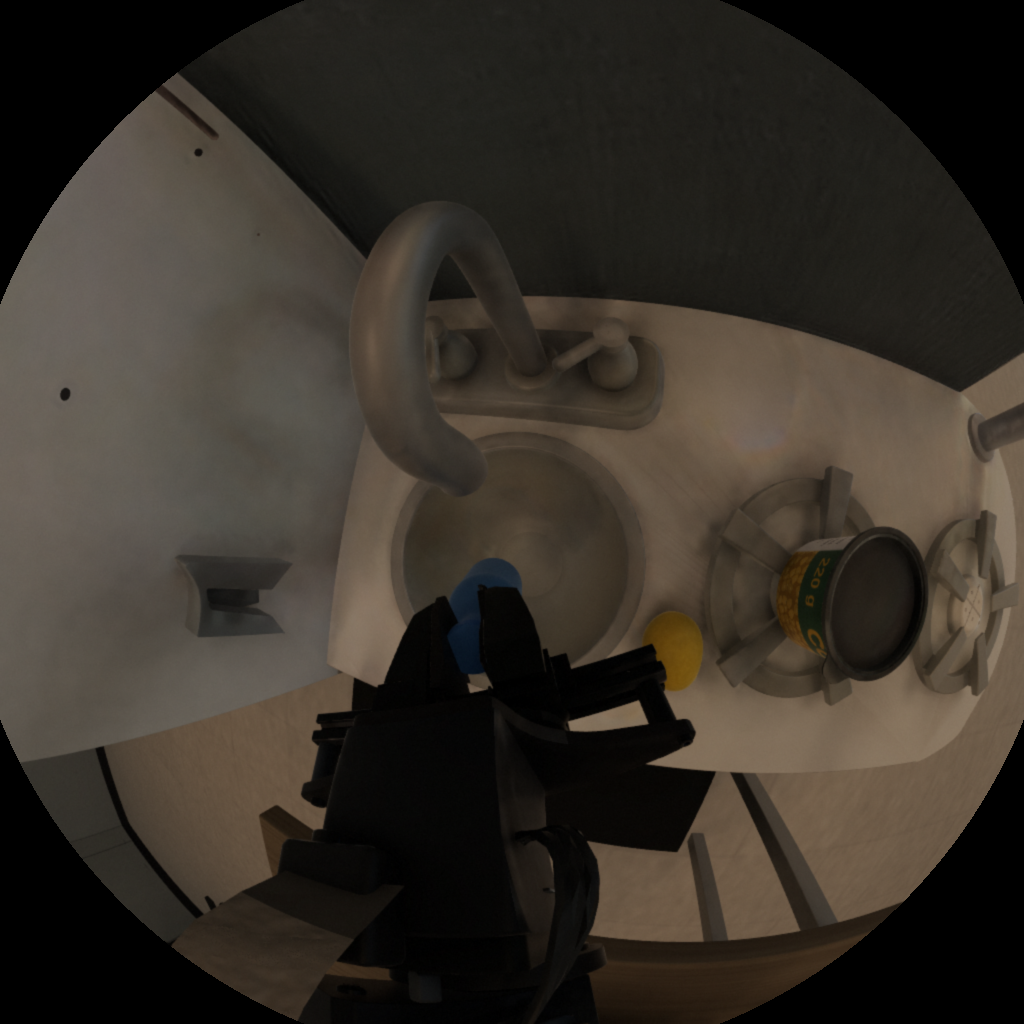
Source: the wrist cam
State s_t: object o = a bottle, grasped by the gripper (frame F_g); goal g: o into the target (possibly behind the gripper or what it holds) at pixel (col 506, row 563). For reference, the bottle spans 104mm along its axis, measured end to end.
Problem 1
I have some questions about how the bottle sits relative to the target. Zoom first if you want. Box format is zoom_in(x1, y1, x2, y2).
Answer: zoom_in(280, 360, 780, 860)
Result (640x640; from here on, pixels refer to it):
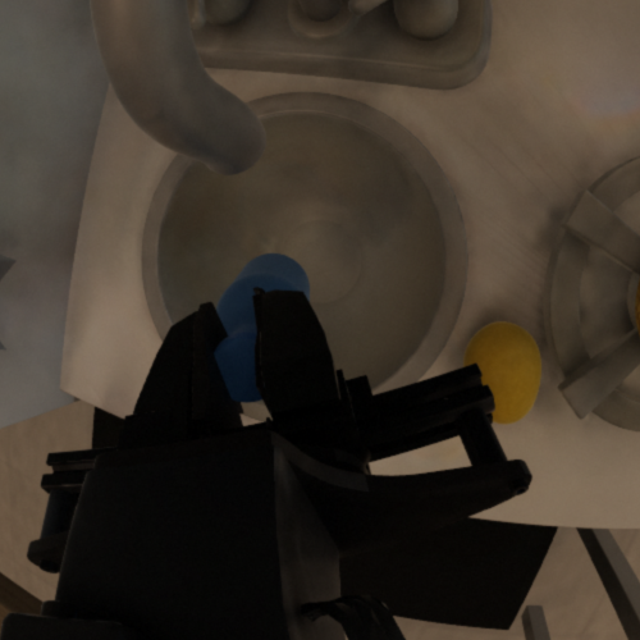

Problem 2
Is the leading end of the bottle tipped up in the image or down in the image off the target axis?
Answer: Up

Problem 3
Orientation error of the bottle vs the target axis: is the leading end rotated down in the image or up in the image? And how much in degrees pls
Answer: Up, 8.8°

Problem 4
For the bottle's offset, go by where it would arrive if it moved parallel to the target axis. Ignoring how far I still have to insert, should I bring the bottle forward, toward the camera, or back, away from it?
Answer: I should bring it forward.

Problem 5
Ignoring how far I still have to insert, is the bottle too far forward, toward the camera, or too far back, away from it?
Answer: It's too far back.

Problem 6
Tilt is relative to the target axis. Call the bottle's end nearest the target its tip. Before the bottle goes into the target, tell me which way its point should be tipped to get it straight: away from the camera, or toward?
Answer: Toward

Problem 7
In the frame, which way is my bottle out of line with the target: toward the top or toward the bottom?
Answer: bottom

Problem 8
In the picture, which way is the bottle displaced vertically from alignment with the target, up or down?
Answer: Down
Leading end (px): (273, 288)
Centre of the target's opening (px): (289, 260)
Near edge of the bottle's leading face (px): (308, 281)
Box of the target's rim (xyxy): [157, 112, 444, 408]
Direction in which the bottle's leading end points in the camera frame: [0.02, 0.00, 1.00]
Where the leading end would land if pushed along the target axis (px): (278, 287)
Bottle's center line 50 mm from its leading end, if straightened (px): (230, 299)
